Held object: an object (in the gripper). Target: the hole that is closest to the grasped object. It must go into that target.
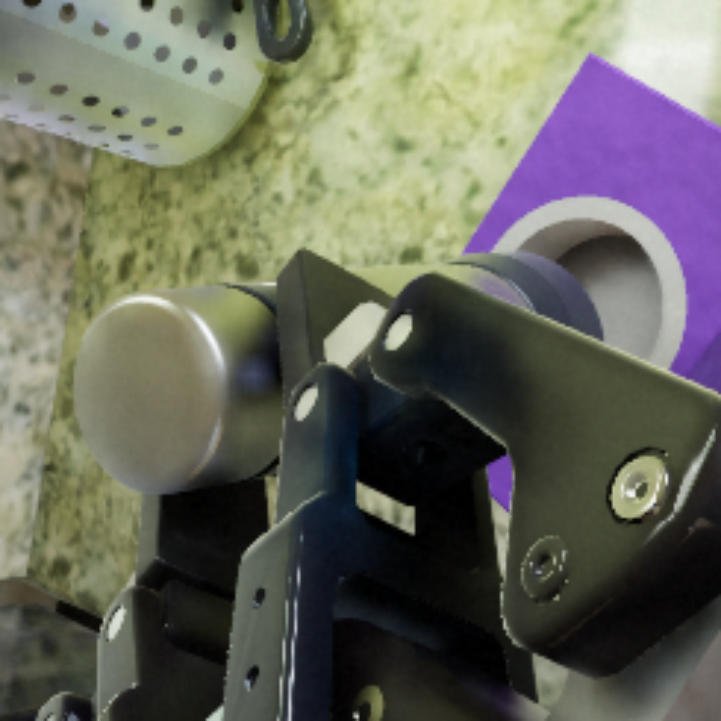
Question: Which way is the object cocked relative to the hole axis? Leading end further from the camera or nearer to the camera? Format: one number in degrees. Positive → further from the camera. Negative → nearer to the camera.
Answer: 8

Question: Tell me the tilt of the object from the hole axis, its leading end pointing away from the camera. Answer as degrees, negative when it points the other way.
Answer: 8
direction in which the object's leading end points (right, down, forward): [0.50, -0.05, 0.86]
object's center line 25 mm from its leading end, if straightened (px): [464, 339]
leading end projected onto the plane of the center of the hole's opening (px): [568, 359]
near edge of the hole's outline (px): [660, 330]
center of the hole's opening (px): [571, 311]
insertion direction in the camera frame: [0.59, 0.09, 0.80]
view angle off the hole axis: 27°
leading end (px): [513, 348]
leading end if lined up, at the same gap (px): [517, 296]
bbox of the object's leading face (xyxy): [427, 252, 606, 444]
